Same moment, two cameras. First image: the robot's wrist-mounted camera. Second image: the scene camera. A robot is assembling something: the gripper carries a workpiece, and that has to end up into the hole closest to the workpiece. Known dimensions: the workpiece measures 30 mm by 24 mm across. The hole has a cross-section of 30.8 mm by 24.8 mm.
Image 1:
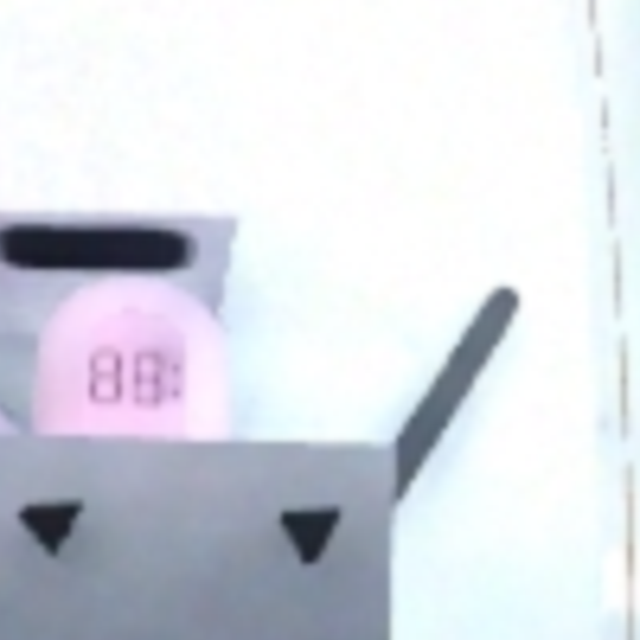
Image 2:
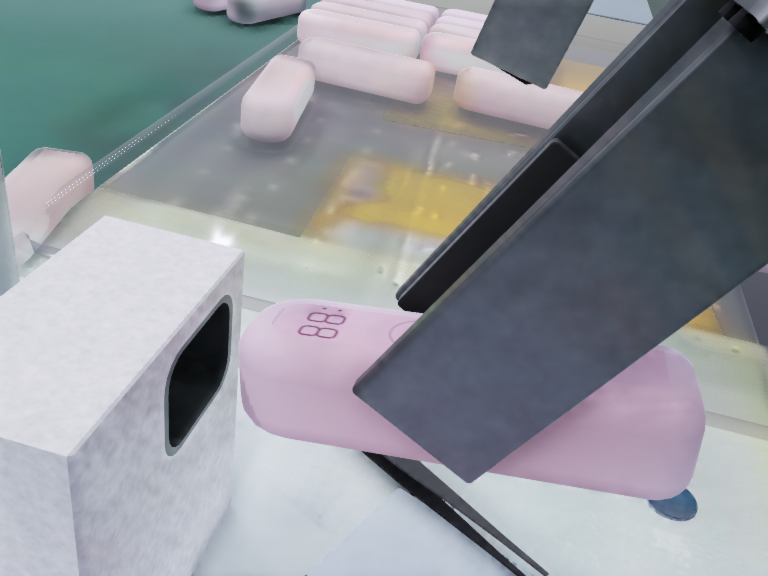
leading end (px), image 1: (132, 293)

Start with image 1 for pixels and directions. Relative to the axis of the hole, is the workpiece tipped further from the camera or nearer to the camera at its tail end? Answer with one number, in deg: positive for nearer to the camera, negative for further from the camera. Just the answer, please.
7.7

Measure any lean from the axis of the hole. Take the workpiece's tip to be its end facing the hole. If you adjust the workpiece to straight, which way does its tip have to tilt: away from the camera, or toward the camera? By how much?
Toward the camera, 7.7 degrees

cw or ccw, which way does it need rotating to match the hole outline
ccw

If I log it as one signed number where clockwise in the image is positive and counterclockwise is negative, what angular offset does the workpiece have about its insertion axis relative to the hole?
4.8°
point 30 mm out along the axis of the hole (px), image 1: (85, 429)
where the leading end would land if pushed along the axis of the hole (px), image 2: (214, 349)
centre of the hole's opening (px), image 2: (200, 372)
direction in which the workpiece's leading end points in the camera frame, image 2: [-0.97, -0.12, 0.19]

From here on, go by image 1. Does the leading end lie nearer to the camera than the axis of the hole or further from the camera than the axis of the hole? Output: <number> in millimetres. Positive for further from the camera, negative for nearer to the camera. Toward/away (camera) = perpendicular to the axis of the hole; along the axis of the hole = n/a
-2.0
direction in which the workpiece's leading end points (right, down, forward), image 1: [0.02, -0.95, 0.30]
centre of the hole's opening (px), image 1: (92, 250)
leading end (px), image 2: (246, 357)
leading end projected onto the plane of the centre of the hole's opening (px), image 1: (134, 248)
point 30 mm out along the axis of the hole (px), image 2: (329, 408)
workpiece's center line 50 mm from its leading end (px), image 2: (465, 390)
